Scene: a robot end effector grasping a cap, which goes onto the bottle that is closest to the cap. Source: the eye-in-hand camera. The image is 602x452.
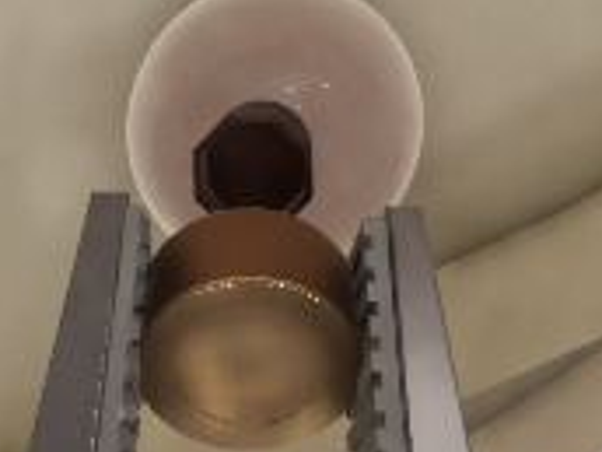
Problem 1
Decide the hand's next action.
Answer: Tilt the cap's tail end 5 degrees to the left and 25 degrees toward the top of the picture, pivoting on its leading end. Move the cap 2.7 mm to the left and 8.7 mm toward the top of the picture. Then slide it straight on.
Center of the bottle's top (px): (252, 174)
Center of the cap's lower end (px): (249, 290)
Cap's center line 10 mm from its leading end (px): (249, 345)
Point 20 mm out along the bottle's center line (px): (242, 197)
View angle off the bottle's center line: 12 degrees
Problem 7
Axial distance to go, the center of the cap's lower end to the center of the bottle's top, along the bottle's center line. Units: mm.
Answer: Hard to tell when looking along the axis: roughly 29 to 46 mm. A side view would help.
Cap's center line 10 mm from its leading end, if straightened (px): (242, 315)
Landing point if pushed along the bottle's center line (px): (266, 221)
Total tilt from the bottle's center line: 25 degrees
